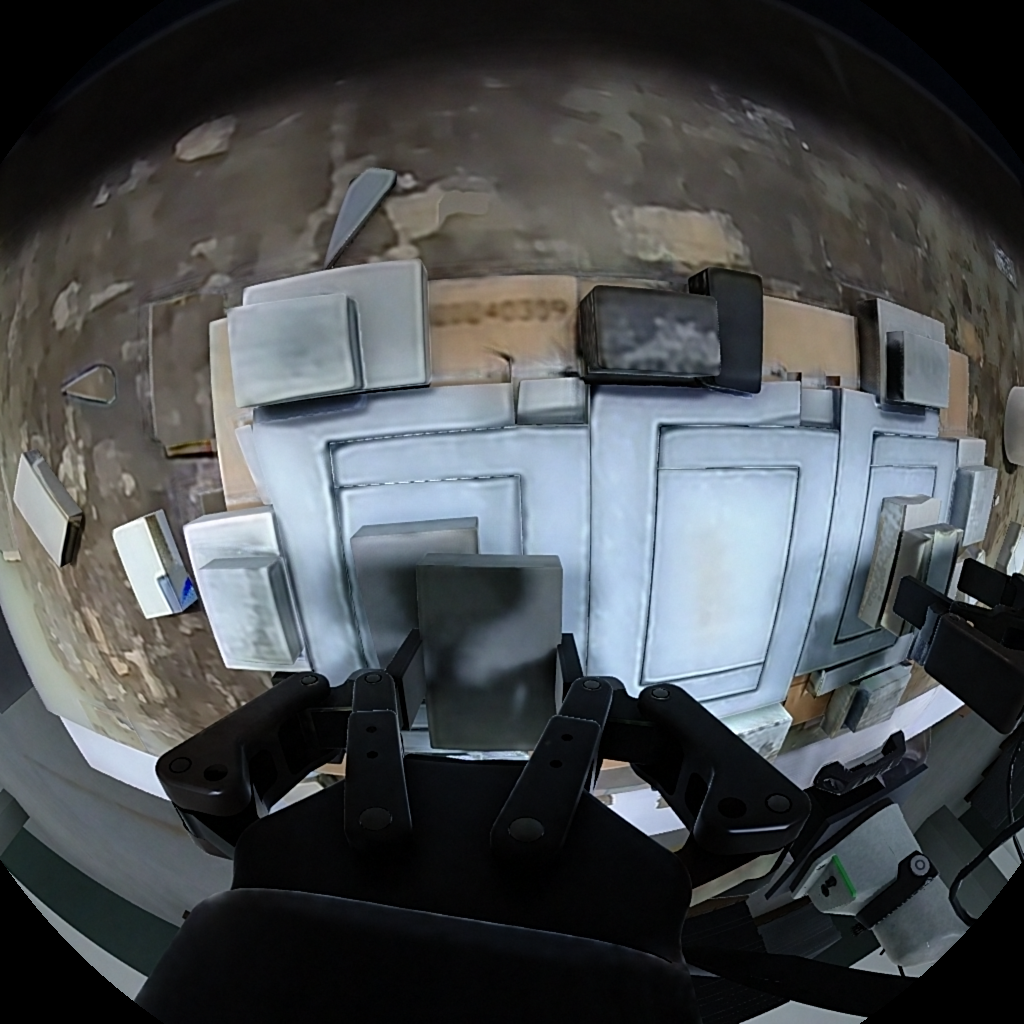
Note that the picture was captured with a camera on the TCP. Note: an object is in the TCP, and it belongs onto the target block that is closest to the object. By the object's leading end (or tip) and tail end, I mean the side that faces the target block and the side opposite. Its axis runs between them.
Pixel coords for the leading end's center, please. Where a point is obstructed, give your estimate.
(493, 648)
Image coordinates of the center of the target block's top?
(424, 625)
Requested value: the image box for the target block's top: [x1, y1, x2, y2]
[348, 527, 492, 700]
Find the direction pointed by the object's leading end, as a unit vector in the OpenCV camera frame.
[0.03, -0.15, 0.99]
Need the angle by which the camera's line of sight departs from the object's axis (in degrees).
27°
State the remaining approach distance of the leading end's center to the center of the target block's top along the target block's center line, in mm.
12 mm
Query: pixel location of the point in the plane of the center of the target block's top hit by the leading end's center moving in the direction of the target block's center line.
(493, 633)
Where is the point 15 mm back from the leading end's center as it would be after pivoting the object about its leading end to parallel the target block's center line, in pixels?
(494, 670)
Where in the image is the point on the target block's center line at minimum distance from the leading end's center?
(419, 640)
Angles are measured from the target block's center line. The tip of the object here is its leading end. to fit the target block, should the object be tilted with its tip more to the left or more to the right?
left
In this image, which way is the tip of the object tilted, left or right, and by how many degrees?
Right, 5 degrees
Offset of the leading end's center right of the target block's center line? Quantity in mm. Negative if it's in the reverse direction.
29
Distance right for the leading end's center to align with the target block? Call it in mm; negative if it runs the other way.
-29
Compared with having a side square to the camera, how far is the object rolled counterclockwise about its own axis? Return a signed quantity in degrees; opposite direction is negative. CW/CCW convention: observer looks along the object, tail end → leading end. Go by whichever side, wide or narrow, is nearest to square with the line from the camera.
9
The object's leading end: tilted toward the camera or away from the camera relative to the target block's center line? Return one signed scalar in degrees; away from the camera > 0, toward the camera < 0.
6
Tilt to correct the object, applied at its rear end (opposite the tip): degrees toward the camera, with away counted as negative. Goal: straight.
-6°
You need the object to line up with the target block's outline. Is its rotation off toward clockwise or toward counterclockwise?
It's off toward clockwise.
